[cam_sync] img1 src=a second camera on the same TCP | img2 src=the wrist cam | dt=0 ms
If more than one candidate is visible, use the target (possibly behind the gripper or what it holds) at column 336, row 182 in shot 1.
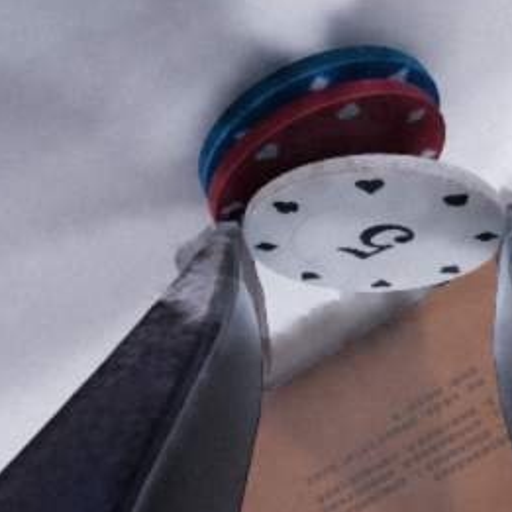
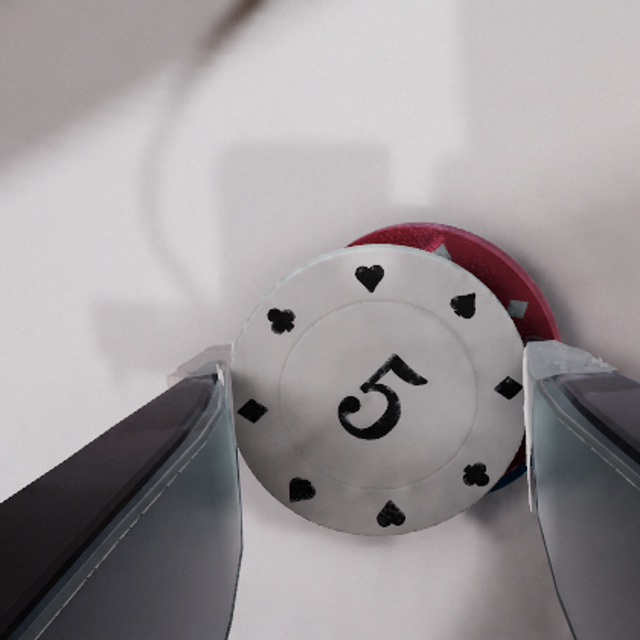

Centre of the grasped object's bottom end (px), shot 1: [376, 224]
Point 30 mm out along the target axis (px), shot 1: [422, 348]
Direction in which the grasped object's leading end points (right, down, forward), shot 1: [-0.05, -0.90, 0.44]
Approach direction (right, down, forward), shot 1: [-0.44, -0.81, 0.38]
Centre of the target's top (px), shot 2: [421, 361]
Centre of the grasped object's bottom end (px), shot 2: [379, 389]
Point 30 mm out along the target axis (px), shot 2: [327, 454]
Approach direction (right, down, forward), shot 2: [0.38, -0.19, 0.91]
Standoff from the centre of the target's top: 9.8 mm
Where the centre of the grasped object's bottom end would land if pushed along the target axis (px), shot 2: [405, 364]
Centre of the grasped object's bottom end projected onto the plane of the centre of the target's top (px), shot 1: [350, 174]

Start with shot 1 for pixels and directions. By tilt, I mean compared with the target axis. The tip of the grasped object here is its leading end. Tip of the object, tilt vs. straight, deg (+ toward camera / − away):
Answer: -5°

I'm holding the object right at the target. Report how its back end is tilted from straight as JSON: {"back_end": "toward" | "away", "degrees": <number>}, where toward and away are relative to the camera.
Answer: {"back_end": "toward", "degrees": 5}

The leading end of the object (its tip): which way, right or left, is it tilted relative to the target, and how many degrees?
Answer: Right, 23°

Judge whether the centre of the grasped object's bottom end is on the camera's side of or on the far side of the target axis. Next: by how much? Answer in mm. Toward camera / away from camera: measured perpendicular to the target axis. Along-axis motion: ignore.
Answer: Camera's side, 0.1 mm
